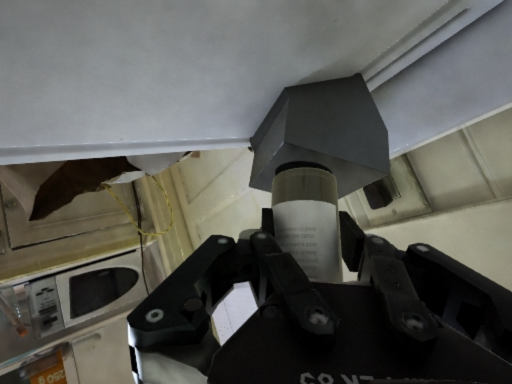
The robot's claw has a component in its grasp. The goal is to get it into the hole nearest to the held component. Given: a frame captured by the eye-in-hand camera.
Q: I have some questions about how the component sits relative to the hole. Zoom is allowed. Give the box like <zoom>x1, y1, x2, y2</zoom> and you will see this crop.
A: <zoom>240, 50, 480, 290</zoom>
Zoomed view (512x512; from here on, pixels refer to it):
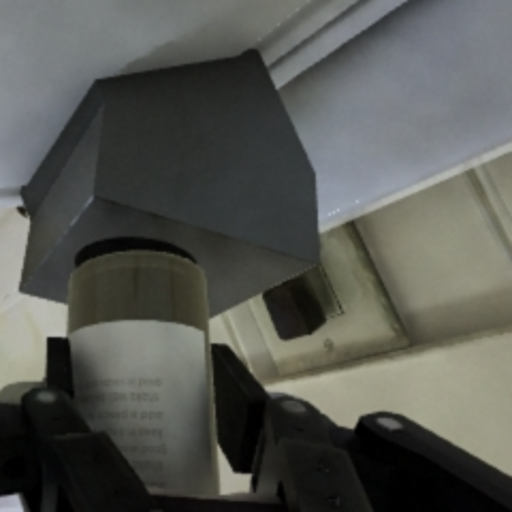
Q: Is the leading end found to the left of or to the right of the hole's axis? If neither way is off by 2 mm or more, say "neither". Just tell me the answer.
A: neither
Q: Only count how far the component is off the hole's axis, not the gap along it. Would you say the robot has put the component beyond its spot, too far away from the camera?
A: No
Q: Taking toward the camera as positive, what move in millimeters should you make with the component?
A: -25.1 mm
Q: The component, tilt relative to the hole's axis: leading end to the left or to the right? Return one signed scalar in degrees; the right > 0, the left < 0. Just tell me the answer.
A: -5
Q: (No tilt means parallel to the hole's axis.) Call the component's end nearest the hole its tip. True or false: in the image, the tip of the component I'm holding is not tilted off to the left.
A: False
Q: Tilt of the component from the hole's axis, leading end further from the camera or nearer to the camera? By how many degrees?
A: 2° nearer
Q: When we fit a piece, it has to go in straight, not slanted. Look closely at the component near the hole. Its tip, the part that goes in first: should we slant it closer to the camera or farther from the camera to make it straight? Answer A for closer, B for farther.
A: B
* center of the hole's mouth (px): (134, 267)
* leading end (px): (135, 277)
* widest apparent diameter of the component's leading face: 134 px
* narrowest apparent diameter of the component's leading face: 53 px
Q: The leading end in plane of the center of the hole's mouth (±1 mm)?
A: no
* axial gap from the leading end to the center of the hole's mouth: 16.1 mm
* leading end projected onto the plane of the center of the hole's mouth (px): (139, 233)
